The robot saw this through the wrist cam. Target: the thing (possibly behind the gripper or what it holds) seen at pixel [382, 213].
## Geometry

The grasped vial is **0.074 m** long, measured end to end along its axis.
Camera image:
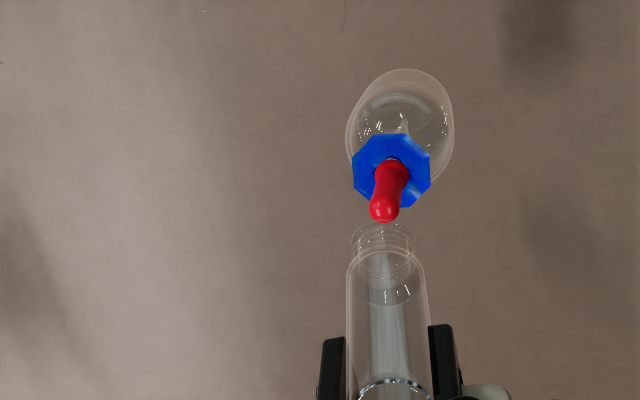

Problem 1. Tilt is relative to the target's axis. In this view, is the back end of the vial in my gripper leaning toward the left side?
No
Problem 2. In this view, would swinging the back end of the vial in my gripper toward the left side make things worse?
No
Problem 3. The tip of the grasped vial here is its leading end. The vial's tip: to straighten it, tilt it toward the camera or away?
Away, by 12°.
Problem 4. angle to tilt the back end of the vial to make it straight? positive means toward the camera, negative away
+12°
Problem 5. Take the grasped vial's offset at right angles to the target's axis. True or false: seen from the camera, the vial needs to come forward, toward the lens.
False
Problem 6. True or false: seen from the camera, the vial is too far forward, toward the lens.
True
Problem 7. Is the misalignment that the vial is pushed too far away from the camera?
No
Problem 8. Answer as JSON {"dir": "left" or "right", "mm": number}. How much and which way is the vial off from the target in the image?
{"dir": "right", "mm": 2.4}
